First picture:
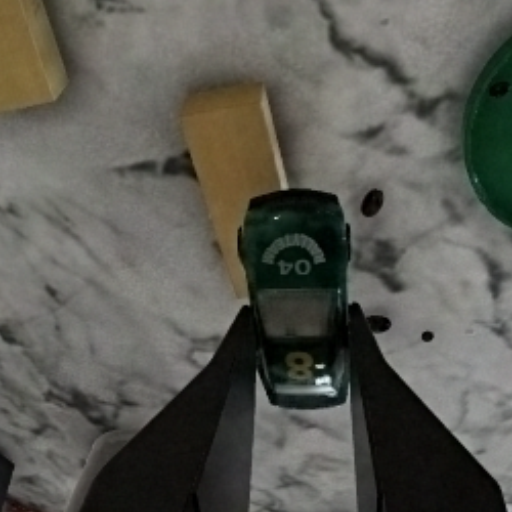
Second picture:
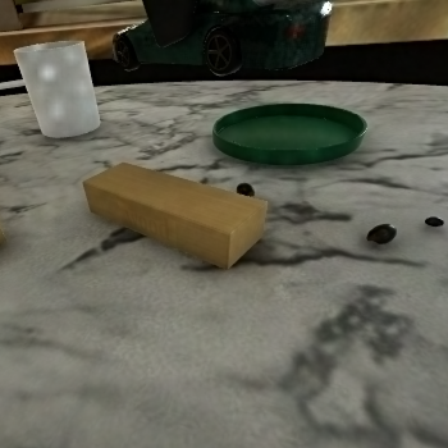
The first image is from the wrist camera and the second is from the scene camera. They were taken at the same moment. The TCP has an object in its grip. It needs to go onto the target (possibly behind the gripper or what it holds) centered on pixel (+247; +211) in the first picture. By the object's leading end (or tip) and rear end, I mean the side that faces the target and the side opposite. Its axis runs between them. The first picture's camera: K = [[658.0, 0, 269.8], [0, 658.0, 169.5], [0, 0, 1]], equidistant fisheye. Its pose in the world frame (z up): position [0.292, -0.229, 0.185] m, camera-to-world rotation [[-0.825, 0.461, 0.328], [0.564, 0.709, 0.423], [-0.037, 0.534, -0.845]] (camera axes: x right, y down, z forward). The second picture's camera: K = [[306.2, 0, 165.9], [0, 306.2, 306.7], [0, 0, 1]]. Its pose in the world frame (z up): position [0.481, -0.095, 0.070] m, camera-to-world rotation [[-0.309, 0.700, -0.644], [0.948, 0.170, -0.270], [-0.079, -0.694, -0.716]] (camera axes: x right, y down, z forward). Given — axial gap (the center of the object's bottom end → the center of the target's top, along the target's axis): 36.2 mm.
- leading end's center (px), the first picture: (299, 284)
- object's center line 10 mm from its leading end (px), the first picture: (299, 309)
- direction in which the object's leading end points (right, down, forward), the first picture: [0.05, -0.53, 0.85]
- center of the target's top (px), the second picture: (165, 190)
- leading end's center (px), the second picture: (192, 65)
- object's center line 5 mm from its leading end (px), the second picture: (192, 45)
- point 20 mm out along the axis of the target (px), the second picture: (160, 134)
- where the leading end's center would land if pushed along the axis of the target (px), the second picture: (194, 175)
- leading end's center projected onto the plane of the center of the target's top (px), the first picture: (300, 207)
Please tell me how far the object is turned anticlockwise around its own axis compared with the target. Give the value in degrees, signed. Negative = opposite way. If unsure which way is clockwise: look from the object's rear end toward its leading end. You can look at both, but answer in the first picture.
-6
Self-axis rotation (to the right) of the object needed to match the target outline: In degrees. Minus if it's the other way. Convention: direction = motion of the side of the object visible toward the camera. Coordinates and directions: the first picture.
-6
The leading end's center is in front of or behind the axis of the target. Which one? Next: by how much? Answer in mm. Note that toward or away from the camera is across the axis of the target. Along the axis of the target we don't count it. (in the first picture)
2.8 mm in front
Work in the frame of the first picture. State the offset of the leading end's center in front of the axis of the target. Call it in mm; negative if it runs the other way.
2.8
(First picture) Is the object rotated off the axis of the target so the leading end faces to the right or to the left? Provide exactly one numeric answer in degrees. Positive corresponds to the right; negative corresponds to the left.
1
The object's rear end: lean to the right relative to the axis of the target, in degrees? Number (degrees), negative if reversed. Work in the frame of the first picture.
-1
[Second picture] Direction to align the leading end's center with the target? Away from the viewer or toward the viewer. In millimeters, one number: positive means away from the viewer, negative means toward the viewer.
-11.9
